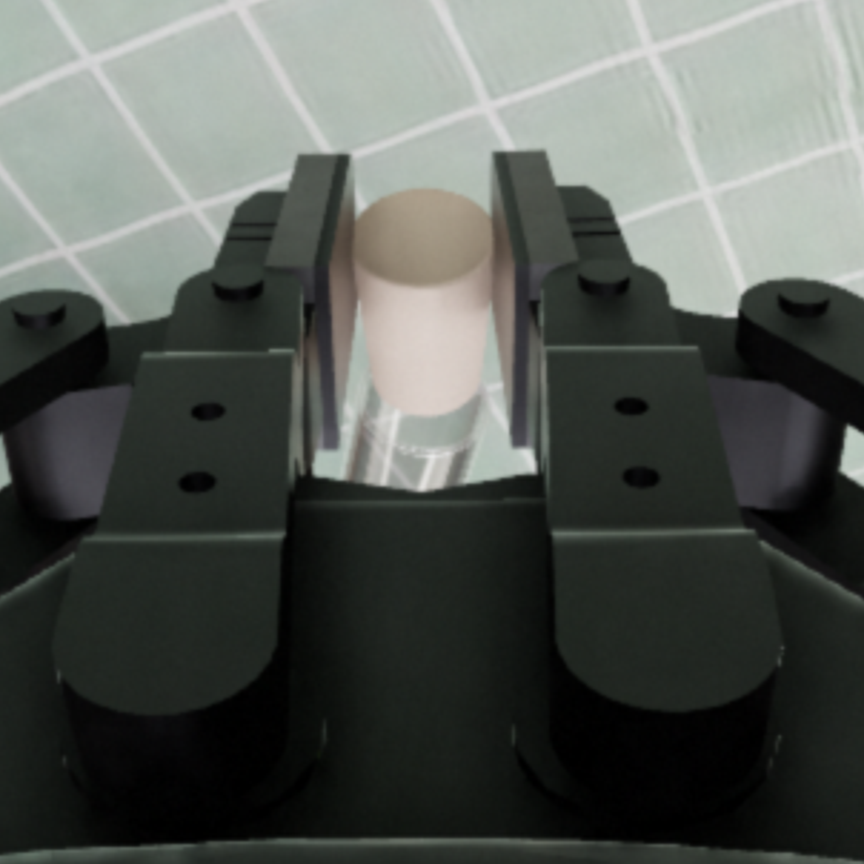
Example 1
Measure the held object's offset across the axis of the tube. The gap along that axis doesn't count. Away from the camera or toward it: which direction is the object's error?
Away from the camera.

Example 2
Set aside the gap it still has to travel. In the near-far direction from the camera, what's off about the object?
It's too far from the camera.

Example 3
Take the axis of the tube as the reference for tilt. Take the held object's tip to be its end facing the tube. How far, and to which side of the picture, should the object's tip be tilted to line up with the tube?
10° to the left

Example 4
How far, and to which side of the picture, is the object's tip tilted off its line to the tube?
10° to the right

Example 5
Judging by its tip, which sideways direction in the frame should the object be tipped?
Left
